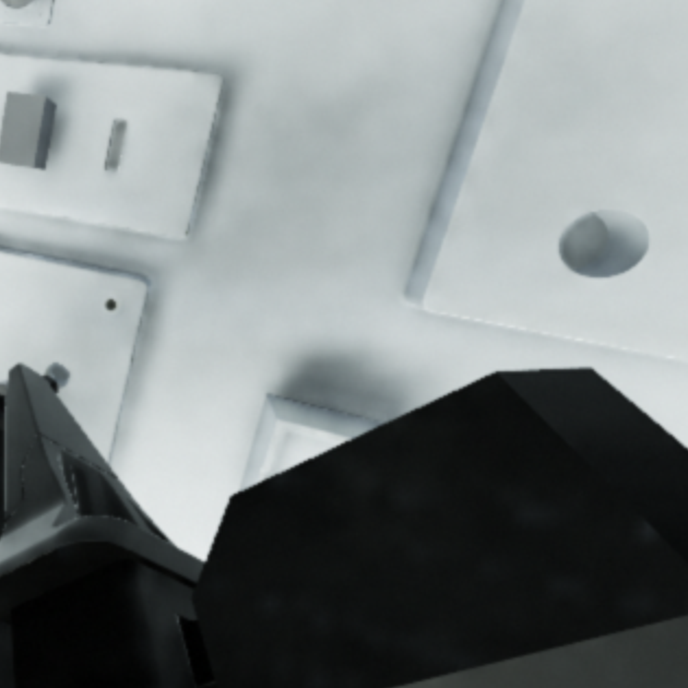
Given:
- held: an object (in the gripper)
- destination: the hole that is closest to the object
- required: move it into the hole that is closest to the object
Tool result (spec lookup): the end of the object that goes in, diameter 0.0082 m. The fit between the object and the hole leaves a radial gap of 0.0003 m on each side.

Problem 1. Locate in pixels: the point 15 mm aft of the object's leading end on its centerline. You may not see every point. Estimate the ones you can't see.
[23, 397]
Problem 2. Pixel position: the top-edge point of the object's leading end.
[47, 375]
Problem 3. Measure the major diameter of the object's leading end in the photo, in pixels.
27
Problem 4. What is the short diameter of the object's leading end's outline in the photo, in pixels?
23
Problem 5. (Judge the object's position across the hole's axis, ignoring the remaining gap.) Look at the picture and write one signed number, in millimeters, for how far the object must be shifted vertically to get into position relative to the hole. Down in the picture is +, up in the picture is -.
+2.6 mm
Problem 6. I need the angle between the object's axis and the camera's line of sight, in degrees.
29.2
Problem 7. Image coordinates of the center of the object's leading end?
[46, 388]
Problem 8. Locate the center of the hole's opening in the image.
[57, 375]
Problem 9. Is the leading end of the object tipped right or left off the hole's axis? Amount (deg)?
14.1° right
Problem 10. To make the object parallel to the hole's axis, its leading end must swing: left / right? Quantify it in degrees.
14.1° left
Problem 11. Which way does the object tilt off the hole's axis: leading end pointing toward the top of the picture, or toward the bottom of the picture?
Down
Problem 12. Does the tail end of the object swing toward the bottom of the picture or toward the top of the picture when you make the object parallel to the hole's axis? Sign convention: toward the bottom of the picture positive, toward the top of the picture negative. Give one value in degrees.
6.2
